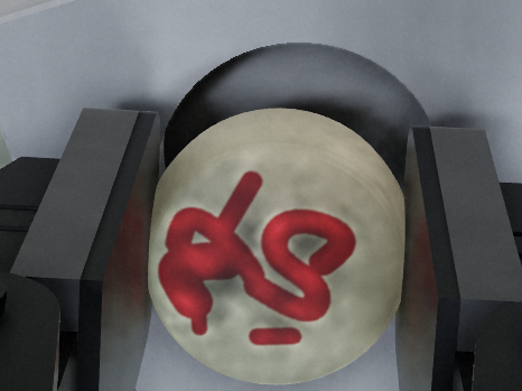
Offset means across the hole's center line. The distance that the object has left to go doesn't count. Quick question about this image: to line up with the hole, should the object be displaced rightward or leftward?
It should be displaced rightward.
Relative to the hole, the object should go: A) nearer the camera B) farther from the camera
A
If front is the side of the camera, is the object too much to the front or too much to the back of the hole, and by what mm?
Too much to the back, 4.3 mm.
